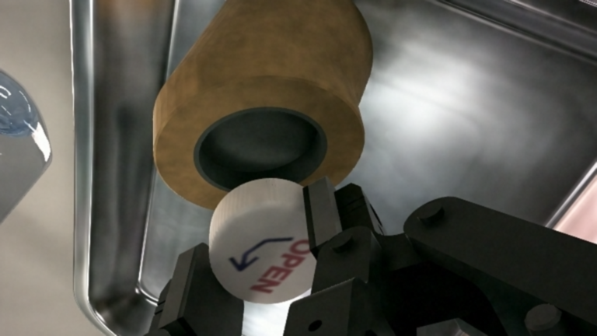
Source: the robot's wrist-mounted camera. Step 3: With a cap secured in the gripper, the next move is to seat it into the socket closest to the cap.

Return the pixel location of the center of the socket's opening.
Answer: (261, 154)

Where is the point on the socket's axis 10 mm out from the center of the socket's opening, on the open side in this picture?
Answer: (265, 183)

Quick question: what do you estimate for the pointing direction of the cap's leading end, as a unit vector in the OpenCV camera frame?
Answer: [-0.09, -0.45, 0.89]

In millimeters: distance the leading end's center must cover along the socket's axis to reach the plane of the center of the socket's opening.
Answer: 16 mm

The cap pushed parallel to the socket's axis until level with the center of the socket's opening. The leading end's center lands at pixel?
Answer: (262, 182)

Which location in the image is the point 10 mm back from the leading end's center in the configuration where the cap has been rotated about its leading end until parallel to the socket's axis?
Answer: (272, 262)

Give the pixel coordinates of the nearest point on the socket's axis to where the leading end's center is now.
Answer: (267, 203)

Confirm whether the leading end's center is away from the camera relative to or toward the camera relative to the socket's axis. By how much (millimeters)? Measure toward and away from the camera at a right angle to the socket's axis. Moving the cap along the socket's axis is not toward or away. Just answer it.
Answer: Away, 13 mm

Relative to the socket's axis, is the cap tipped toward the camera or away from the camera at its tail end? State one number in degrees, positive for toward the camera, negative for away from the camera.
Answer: 25

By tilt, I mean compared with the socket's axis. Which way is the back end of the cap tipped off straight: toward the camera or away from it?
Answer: The back end is tipped toward the camera.
